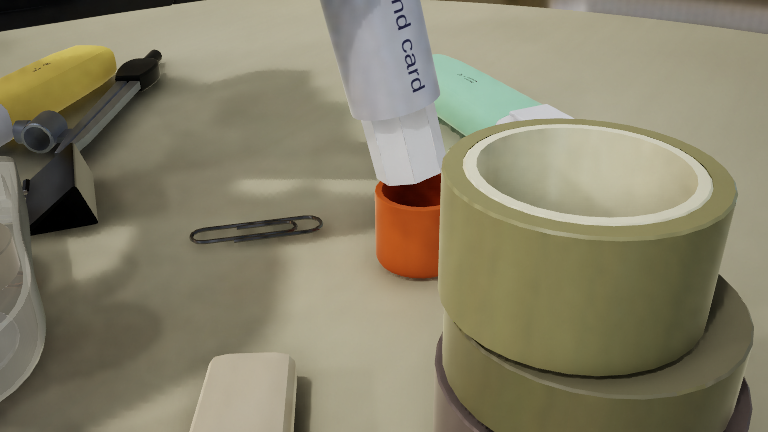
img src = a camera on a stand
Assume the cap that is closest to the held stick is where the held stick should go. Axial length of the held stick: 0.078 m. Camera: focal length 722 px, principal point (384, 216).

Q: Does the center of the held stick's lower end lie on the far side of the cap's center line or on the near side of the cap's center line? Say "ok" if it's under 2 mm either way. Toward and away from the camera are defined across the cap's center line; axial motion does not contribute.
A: ok
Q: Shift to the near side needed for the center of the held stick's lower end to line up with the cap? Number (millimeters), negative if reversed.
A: 0.2
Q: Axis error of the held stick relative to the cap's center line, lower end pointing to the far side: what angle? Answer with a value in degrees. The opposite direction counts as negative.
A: -1
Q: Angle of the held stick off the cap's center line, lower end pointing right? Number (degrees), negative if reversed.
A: 13
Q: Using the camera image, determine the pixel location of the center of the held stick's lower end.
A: (412, 169)
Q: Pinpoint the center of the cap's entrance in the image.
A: (420, 189)
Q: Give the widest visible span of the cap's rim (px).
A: 77 px
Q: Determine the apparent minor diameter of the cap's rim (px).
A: 34 px
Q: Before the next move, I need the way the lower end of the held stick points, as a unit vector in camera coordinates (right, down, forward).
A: [0.24, 0.87, 0.44]
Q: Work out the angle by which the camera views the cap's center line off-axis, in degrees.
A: 64 degrees
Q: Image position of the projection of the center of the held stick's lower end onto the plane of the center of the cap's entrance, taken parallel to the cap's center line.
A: (411, 188)
